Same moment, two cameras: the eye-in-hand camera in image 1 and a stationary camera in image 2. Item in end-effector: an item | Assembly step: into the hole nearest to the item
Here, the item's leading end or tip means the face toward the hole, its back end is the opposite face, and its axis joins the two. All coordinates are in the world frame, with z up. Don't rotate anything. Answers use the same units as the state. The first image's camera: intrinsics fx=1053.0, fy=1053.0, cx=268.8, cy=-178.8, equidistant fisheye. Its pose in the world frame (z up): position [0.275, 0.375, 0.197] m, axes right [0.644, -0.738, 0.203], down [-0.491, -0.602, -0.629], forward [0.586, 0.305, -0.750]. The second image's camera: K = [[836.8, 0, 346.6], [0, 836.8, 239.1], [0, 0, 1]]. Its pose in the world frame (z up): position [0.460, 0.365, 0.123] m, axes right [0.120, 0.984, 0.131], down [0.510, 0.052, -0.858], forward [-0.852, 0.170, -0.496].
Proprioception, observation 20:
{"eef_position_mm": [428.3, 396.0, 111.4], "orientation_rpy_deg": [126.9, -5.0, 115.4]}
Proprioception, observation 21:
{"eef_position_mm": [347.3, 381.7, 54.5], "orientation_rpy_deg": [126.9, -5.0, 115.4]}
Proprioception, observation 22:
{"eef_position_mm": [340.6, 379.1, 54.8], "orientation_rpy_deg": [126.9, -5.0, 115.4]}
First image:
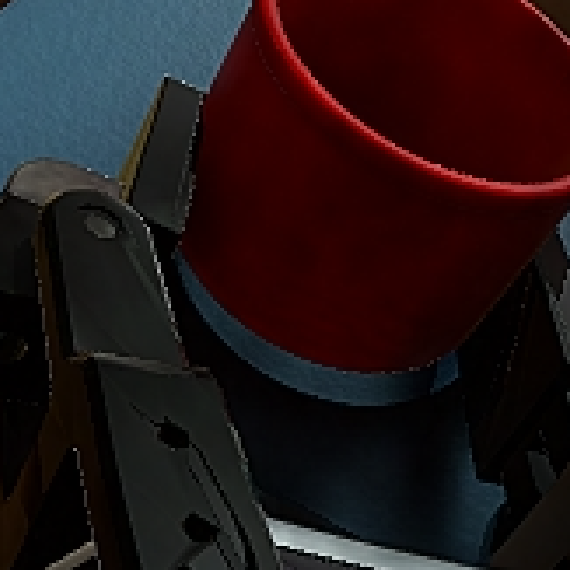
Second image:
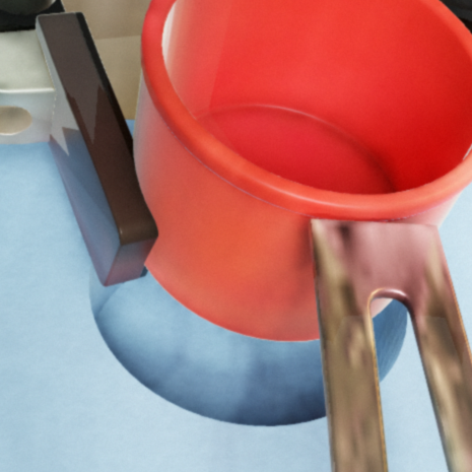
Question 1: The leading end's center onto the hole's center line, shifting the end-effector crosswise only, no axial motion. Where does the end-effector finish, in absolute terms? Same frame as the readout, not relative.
[348.1, 377.3, 52.7]

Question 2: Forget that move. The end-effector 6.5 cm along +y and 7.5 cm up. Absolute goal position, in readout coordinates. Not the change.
[340.6, 444.1, 129.8]

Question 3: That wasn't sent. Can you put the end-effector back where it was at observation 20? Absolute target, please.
[428.3, 396.0, 111.4]
